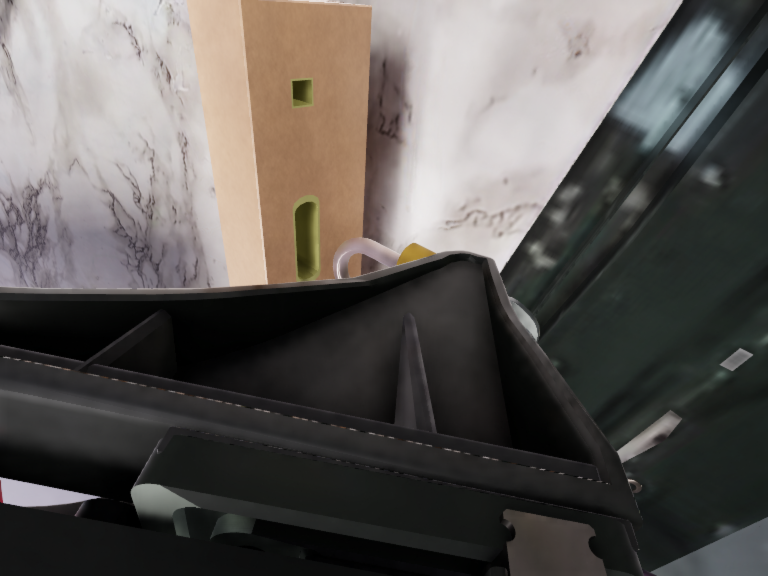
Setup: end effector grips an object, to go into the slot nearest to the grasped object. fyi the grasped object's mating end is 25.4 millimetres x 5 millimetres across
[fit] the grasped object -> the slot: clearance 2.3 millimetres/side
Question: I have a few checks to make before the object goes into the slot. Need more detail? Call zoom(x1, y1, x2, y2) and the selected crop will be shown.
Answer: zoom(260, 150, 430, 320)
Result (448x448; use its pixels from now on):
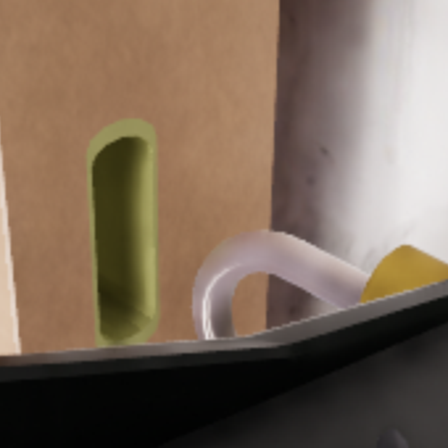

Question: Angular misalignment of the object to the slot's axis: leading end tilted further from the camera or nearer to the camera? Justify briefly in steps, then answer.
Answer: Leading end at (197, 284)
10 mm back along its center line: (260, 319)
If it were straight, that would be at (250, 315)
The difference has a component of 13.0 px further from the camera
At about 5.11 px/mm, that's 13.0 / 5.11 = 2.5 mm
Its tail end leans asin(2.5 / 10) = 14° that way, so its leading end points nearer to the camera
Answer: nearer

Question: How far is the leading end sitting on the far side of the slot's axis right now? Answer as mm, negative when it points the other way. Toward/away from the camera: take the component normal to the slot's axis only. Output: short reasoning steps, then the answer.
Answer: Leading end at (197, 284), slot at (125, 243)
Gap along the axis ≈ 14.6 mm
Pushed straight in, it lands at (126, 241)
Its miss has a component of 0.1 px further from the camera
Scale that way ≈ 5.49 px/mm
Offset = 0.1 / 5.49 = 0.0 mm
Answer: 0.0
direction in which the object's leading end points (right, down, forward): [-0.82, -0.46, 0.33]
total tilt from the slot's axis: 15°
